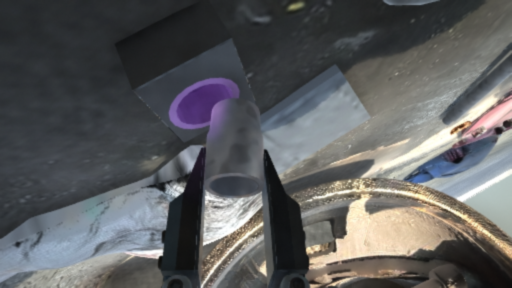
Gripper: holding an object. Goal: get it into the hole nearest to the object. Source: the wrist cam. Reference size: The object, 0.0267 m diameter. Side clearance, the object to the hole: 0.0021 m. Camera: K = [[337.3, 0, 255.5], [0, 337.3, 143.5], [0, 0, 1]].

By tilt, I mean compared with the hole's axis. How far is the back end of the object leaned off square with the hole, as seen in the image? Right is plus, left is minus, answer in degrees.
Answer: -24°

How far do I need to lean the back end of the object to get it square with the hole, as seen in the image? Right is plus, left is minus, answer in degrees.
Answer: 24°

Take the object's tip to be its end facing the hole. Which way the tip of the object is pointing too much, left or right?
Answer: It points too much to the right.

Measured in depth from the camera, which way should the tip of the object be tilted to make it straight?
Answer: Toward the camera

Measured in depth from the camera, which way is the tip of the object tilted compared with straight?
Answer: Away from the camera

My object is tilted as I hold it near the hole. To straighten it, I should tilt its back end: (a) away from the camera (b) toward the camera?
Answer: a

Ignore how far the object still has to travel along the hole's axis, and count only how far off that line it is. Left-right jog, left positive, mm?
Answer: 11.8 mm
